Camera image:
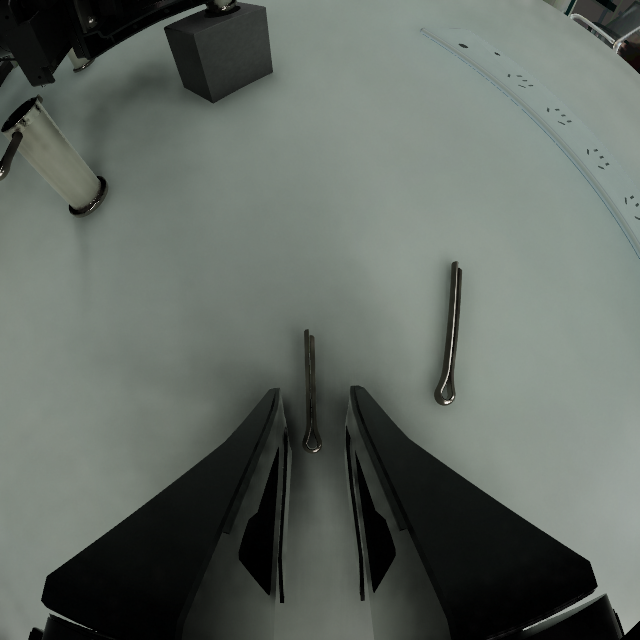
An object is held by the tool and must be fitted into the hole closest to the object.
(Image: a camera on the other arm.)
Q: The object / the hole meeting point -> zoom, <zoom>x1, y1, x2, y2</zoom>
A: <zoom>180, 0, 280, 100</zoom>
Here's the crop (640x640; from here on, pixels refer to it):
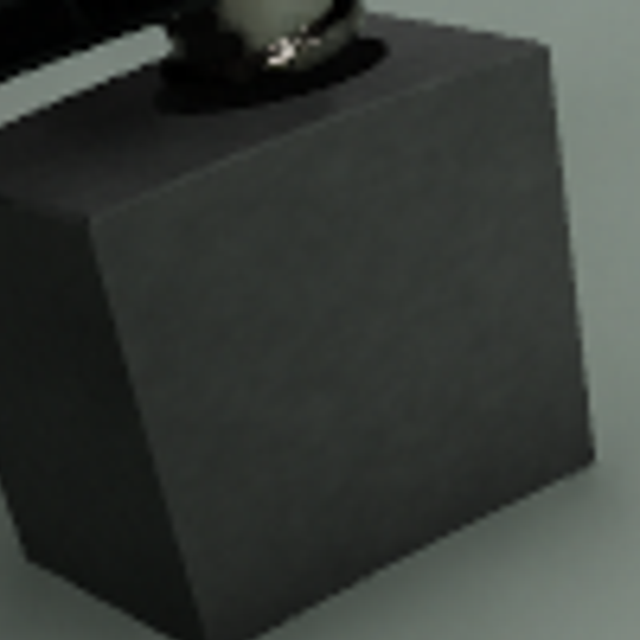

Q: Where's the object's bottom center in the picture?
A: (268, 52)

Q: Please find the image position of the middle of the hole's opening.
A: (269, 72)

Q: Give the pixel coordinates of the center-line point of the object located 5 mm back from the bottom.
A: (248, 9)

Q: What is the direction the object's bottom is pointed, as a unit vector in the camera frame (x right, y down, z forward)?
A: [0.14, 0.13, 0.98]

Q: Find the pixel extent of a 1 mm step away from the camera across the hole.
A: 2.8

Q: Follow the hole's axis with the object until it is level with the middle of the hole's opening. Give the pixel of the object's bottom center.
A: (273, 78)

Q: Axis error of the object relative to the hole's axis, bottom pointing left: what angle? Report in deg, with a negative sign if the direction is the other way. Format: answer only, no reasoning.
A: -11

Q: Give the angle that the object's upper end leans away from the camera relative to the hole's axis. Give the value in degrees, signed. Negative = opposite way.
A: -7

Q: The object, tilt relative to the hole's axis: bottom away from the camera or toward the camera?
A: Away

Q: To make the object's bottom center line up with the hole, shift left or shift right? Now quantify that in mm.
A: Left, 0.2 mm

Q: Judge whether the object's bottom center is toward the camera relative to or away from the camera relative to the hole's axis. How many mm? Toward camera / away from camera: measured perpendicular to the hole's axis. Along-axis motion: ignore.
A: Can't tell exactly from this view: somewhere between 11.0 mm toward and 1.0 mm toward. I'd look again from closer, or from another side.
